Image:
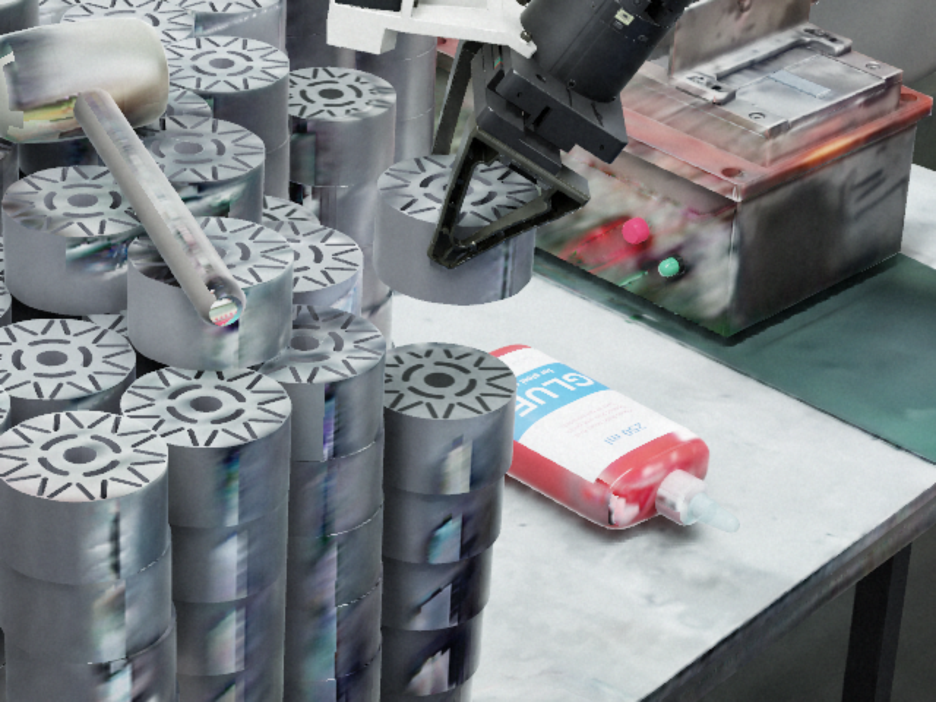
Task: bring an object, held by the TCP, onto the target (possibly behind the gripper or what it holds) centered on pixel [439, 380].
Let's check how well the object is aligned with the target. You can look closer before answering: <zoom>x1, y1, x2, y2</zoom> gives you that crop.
<zoom>310, 120, 620, 430</zoom>
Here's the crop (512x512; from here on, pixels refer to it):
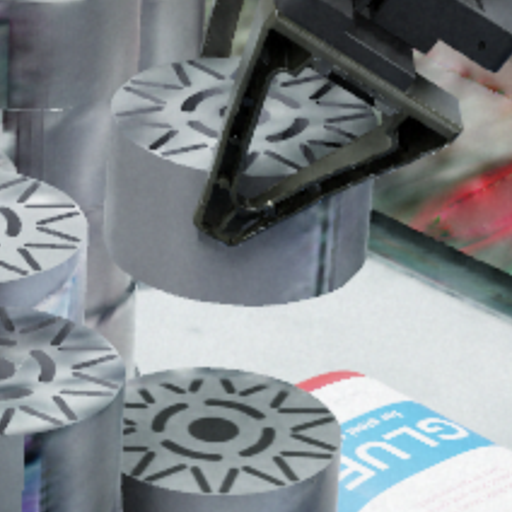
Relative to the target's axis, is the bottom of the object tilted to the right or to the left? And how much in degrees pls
1.2 degrees left
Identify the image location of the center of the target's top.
[213, 429]
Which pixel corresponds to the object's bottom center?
[234, 243]
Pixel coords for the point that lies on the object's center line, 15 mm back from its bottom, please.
[238, 196]
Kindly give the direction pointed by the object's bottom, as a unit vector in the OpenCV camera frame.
[-0.07, 0.87, 0.48]
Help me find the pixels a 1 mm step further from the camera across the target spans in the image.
1.7
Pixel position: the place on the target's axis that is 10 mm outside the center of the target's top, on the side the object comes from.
[215, 399]
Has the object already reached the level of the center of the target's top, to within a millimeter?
no
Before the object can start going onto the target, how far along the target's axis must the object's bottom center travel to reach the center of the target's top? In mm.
60 mm
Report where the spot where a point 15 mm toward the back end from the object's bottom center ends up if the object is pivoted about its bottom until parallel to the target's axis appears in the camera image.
[237, 196]
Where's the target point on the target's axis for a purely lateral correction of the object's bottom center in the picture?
[222, 244]
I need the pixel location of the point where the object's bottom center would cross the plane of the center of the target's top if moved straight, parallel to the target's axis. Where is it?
[225, 429]
